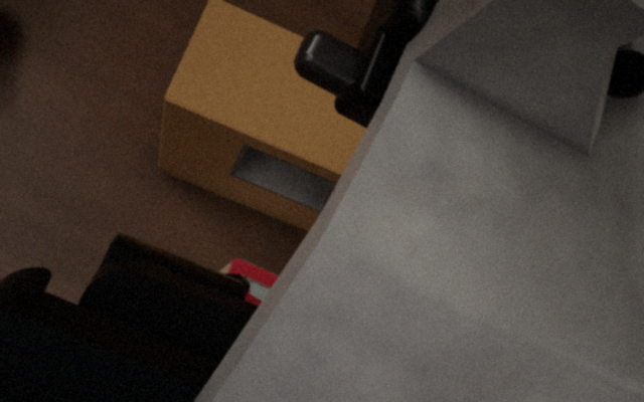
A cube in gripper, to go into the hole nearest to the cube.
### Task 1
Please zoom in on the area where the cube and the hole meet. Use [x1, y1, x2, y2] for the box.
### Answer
[120, 12, 510, 402]
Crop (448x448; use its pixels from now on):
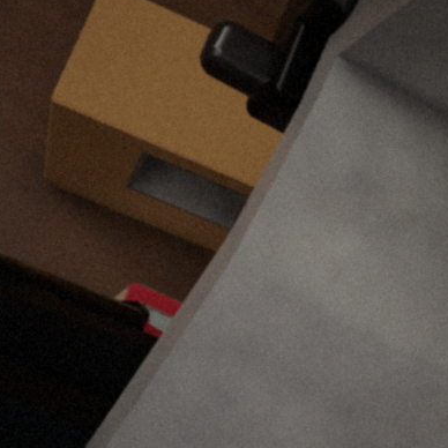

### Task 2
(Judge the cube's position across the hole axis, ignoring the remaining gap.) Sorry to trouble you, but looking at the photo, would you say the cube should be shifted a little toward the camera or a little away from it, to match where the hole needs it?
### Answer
away

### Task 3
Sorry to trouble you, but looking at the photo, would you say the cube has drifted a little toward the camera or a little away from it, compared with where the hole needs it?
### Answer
toward

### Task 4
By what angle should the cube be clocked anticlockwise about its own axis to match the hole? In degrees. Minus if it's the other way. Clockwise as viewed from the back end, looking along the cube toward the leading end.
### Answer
5

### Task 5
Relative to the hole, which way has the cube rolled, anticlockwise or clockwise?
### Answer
Clockwise

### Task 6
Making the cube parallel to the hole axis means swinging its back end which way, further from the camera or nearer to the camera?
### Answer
Further

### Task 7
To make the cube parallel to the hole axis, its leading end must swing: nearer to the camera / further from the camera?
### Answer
Nearer

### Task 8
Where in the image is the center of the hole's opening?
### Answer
[192, 195]

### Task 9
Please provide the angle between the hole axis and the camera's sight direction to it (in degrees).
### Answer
73°

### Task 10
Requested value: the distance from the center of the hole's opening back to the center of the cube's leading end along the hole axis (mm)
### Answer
36.6 mm

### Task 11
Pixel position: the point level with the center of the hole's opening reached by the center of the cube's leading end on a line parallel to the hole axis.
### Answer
[222, 181]
